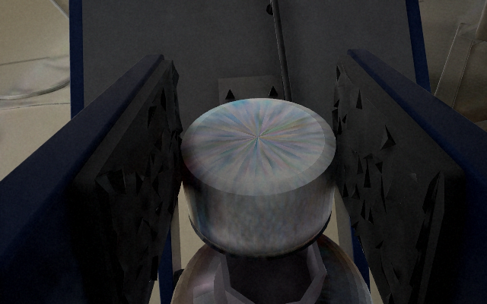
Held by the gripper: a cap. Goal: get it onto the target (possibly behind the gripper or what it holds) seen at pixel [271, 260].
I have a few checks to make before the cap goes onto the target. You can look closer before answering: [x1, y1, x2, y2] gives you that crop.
[120, 44, 380, 304]
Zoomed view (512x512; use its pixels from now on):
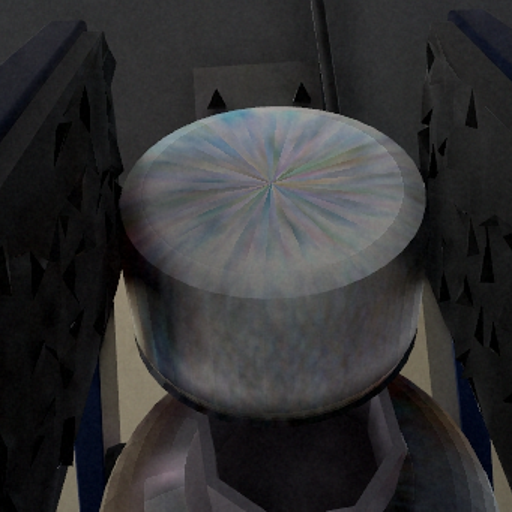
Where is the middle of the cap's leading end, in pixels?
(274, 310)
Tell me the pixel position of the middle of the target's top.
(297, 426)
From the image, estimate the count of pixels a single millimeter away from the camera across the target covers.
7.5
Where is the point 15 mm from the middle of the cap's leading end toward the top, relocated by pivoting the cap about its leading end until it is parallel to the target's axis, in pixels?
(272, 230)
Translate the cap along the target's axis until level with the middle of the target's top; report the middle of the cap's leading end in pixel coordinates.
(276, 384)
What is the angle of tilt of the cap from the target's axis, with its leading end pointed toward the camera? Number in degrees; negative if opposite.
11
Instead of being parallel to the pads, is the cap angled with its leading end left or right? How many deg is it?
right, 1°
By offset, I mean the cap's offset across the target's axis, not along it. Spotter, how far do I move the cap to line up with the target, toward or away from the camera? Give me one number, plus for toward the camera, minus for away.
+5.9 mm
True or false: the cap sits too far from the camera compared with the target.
True
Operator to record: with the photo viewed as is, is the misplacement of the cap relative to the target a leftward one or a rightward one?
Leftward
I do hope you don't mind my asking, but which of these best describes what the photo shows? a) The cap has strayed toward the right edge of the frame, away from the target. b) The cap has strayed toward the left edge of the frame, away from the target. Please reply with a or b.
b
